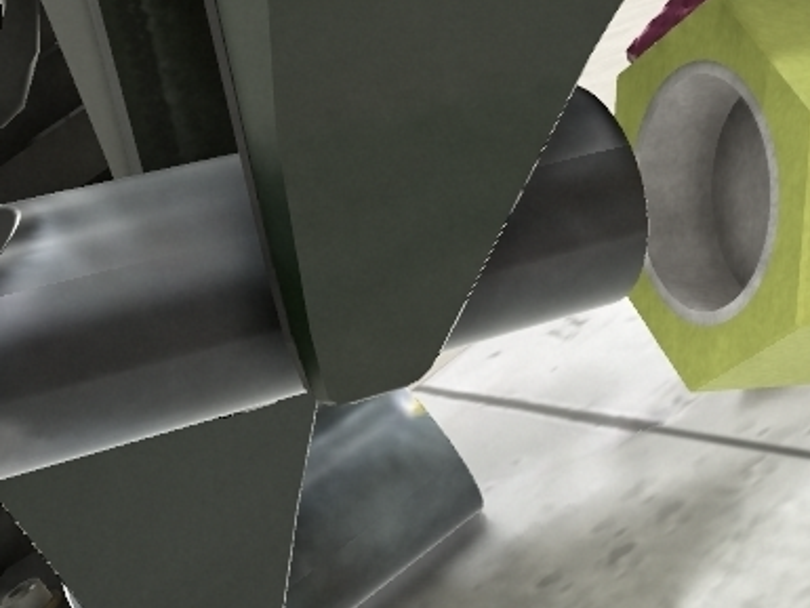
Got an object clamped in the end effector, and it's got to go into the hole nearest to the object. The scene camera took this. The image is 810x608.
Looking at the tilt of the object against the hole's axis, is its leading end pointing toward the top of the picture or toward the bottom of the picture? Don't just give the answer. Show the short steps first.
Leading end at (584, 194)
50 mm back along its center line: (180, 296)
If it were straight, that would be at (165, 200)
The difference has a component of 96.1 px toward the bottom of the picture
At about 9.77 px/mm, that's 96.1 / 9.77 = 9.8 mm
Its tail end leans asin(9.8 / 50) = 11° that way, so its leading end points toward the top of the picture
So: up

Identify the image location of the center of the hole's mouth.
(701, 193)

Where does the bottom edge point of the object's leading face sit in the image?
(604, 304)

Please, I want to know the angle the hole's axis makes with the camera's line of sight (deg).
56°

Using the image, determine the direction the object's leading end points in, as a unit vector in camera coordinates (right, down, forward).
[0.81, -0.22, 0.55]

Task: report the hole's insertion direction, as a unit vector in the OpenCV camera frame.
[0.84, -0.02, 0.55]
